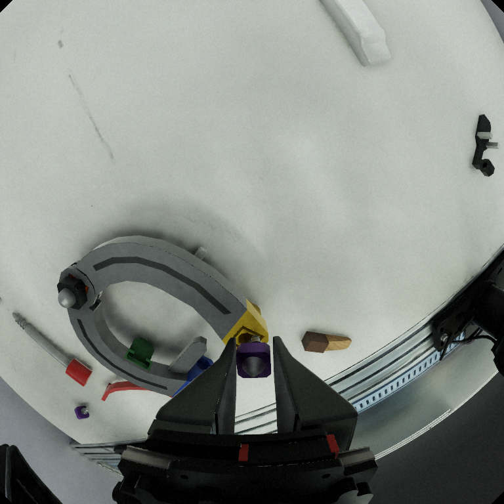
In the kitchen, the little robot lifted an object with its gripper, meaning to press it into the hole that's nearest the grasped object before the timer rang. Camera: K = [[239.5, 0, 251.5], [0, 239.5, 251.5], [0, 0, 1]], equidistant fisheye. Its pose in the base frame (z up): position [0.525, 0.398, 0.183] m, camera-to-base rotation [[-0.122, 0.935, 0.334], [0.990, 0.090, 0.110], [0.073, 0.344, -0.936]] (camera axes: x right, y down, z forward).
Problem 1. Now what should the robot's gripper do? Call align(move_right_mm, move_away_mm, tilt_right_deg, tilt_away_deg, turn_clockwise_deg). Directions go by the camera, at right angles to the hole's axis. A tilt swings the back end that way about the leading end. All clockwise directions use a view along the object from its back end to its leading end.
align(-7.3, 3.9, 6, 10, 0)

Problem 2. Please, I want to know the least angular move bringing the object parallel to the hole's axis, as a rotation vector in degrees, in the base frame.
[-8, 8, 0]

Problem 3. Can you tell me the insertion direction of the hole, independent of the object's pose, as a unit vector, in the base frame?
[0.00, 0.00, -1.00]
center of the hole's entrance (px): (246, 339)
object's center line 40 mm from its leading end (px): (253, 371)
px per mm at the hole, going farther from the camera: 1.0
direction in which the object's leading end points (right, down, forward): [0.05, -0.19, 0.98]
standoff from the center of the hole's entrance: 3 mm
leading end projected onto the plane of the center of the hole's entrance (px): (255, 334)
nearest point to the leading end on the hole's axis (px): (246, 342)
